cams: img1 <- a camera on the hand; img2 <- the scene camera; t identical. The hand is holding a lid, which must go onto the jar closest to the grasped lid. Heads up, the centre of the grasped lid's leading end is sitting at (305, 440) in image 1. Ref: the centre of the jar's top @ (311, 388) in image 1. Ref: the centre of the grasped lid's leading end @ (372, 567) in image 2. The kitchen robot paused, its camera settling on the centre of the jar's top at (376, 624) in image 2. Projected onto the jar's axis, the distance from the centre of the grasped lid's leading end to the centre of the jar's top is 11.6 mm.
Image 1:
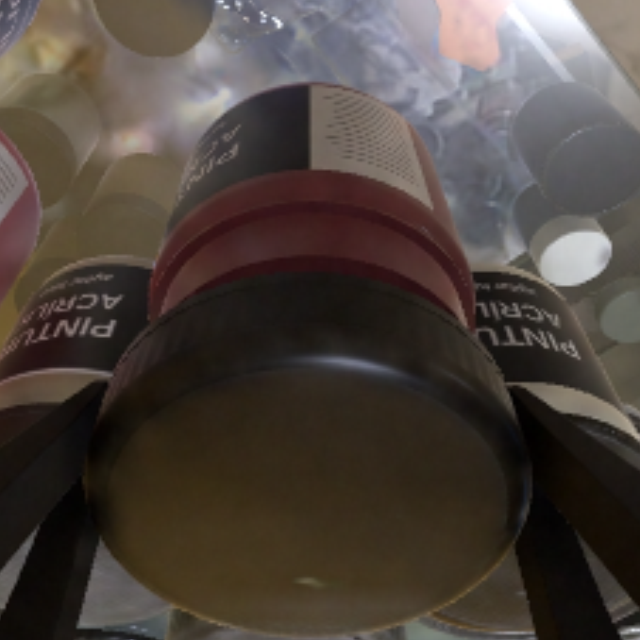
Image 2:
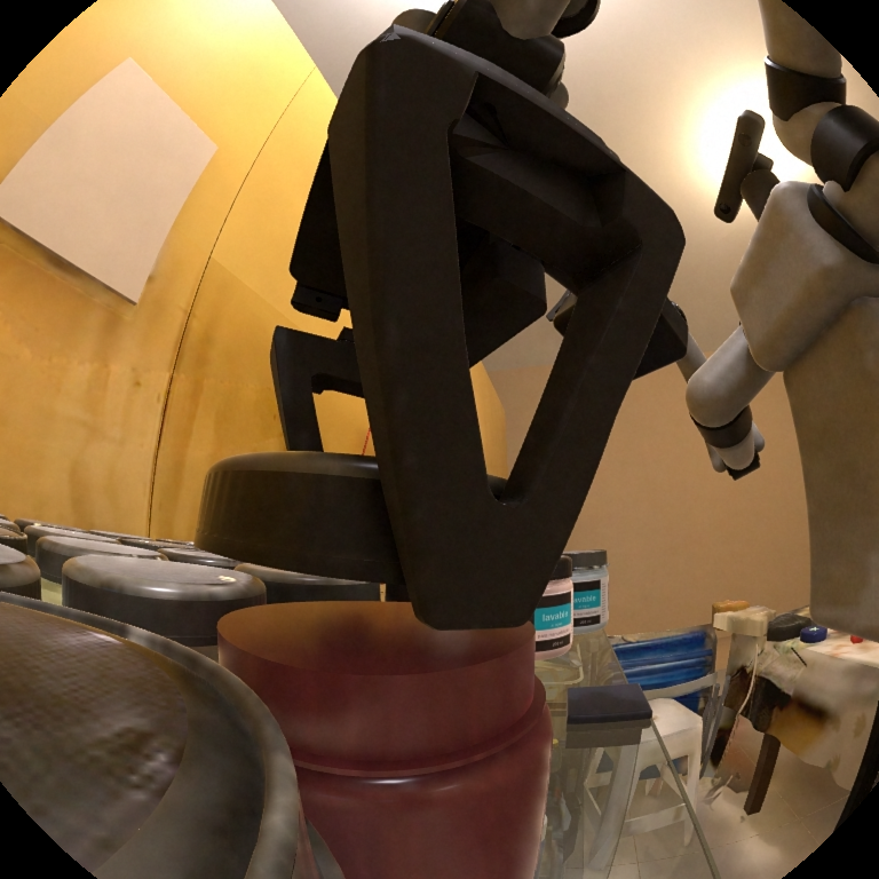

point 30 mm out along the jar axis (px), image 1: (312, 543)
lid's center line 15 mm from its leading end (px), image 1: (306, 518)
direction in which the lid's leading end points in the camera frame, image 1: [0.02, -0.47, 0.88]
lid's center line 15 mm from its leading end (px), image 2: (379, 493)
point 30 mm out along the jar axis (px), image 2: (377, 475)
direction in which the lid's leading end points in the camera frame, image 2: [-0.07, 0.95, -0.29]
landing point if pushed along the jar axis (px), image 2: (373, 623)
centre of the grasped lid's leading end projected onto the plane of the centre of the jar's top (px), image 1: (306, 389)
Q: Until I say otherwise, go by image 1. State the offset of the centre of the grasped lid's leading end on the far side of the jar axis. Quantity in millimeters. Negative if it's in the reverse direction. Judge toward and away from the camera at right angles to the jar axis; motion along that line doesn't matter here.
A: 0
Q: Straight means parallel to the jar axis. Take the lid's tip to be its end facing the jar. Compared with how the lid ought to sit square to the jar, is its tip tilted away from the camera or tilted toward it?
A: Away from the camera
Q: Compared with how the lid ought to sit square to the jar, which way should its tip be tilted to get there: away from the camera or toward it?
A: Toward it
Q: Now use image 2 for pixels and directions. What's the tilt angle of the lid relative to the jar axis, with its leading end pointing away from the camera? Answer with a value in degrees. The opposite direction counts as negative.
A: -1
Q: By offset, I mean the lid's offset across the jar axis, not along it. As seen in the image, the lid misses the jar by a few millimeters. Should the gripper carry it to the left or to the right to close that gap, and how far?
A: To the right, 1 mm
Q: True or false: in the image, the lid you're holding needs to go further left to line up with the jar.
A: False
